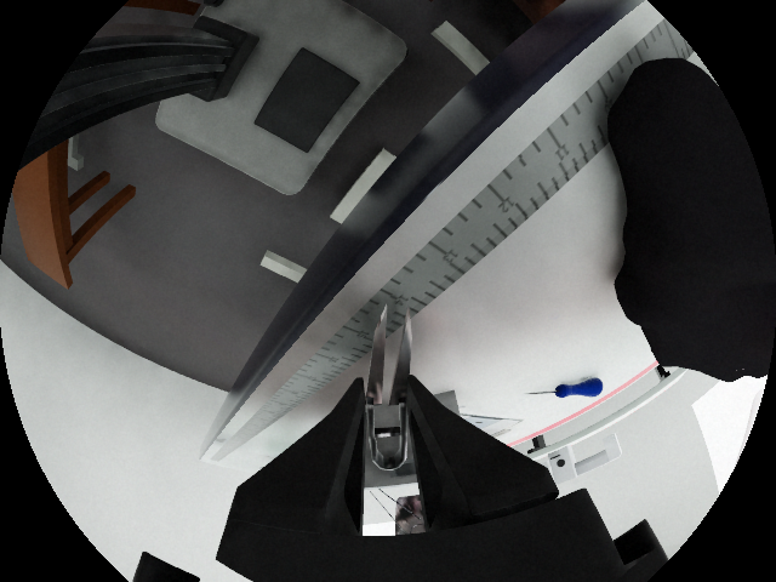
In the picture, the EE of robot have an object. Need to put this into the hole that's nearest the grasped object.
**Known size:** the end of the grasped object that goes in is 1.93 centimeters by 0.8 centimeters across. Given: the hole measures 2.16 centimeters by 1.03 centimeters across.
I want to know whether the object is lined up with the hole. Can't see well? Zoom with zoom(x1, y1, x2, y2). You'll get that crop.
zoom(290, 390, 450, 550)
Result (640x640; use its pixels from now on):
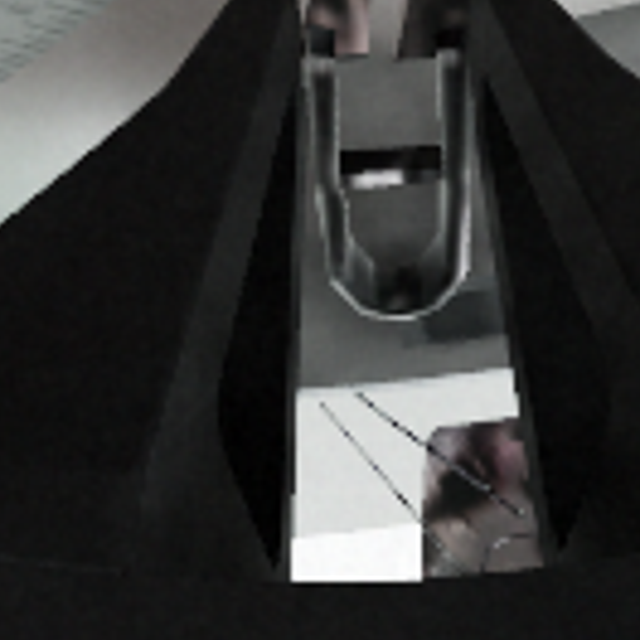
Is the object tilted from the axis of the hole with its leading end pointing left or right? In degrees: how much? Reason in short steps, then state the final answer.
Leading end at (397, 298)
50 mm back along its center line: (397, 114)
If it were straight, that would be at (282, 252)
The difference has a component of 99.6 px right
At about 8.18 px/mm, that's 99.6 / 8.18 = 12.2 mm
Its back end leans asin(12.2 / 50) = 14° that way, so its leading end points left
So: 14 deg left
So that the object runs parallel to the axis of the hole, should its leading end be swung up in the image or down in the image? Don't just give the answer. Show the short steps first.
Leading end at (397, 298)
50 mm back along its center line: (397, 114)
If it were straight, that would be at (282, 252)
The difference has a component of 143.4 px up in the image
At about 7.98 px/mm, that's 143.4 / 7.98 = 18.0 mm
Its back end leans asin(18.0 / 50) = 21° that way, so its leading end points down in the image
So: Up
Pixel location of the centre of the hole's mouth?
(465, 309)
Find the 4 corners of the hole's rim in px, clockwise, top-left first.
(395, 288), (529, 268), (538, 329), (401, 348)
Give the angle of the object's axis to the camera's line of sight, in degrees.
27
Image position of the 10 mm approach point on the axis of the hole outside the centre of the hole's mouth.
(451, 303)
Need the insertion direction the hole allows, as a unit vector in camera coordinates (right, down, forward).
[0.26, 0.66, 0.70]
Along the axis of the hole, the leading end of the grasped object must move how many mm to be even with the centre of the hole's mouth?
Unclear when looking along the axis: roughly 0 to 15 mm. A look from the side would settle it.
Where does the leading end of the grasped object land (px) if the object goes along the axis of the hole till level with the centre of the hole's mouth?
(404, 301)
